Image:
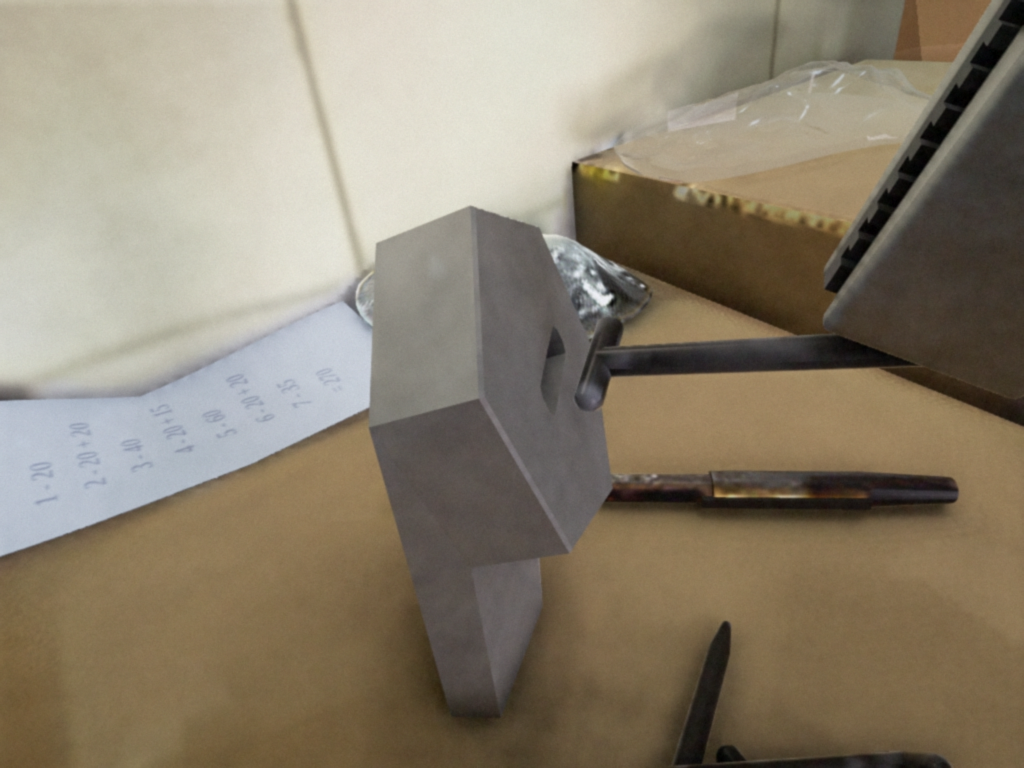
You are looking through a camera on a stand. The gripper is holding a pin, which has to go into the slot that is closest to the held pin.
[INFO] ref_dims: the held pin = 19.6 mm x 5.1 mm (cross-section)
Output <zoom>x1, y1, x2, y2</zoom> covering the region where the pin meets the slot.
<zoom>450, 50, 980, 580</zoom>
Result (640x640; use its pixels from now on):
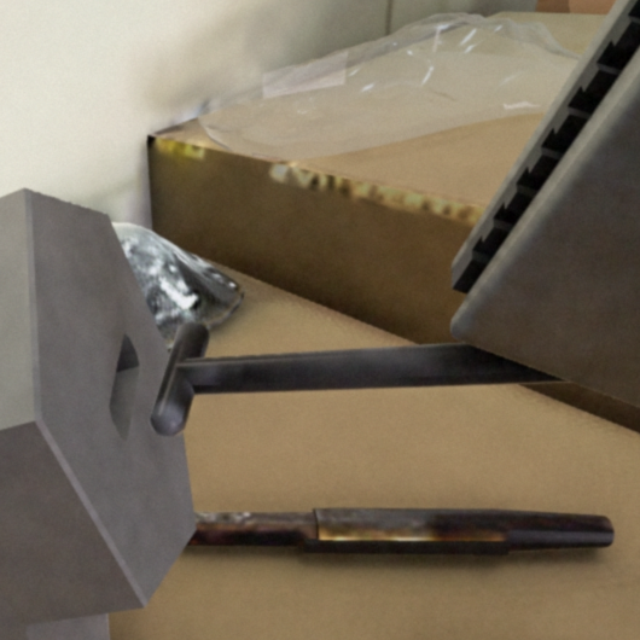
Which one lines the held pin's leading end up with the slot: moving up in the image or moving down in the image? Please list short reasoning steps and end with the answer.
Leading end at x=164, y=378, slot at x=125, y=384
Gap along the axis ≈ 6.9 mm
Pushed straight in, it lands at x=119, y=390
Its miss has a component of 4.2 px down in the image
Scale that way ≈ 6.9 px/mm
Offset = 4.2 / 6.9 = 0.6 mm
=> up
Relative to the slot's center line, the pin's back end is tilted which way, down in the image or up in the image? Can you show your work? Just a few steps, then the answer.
Leading end at x=164, y=378
30 mm back along its center line: x=398, y=367
If it were straight, that would be at x=392, y=317
The difference has a component of 49.2 px down in the image
At about 8.18 px/mm, that's 49.2 / 8.18 = 6.0 mm
Its back end leans asin(6.0 / 30) = 12° that way, so its leading end points up in the image
=> down
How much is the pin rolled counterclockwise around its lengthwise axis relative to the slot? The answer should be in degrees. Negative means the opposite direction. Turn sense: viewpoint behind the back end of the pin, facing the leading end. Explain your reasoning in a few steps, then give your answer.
Across its leading end, its midline runs from x=147, y=432 to x=180, y=329
Matched to the slot, that would run from x=144, y=423 to x=182, y=338
So it's rolled about 9° counterclockwise
=> 9
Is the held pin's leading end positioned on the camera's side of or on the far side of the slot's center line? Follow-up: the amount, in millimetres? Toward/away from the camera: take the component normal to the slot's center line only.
camera's side, 3.4 mm
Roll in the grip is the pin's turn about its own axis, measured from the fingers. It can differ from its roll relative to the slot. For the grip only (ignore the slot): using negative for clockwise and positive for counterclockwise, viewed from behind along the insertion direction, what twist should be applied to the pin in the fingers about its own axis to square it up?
-10°
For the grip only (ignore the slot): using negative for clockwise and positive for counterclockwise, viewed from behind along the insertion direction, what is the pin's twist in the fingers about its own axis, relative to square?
10°
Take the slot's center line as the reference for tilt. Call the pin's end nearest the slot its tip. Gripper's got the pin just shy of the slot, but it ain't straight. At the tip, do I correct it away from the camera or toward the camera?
Toward
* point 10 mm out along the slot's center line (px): x=190, y=366
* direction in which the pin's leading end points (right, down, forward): [-0.88, 0.03, 0.48]
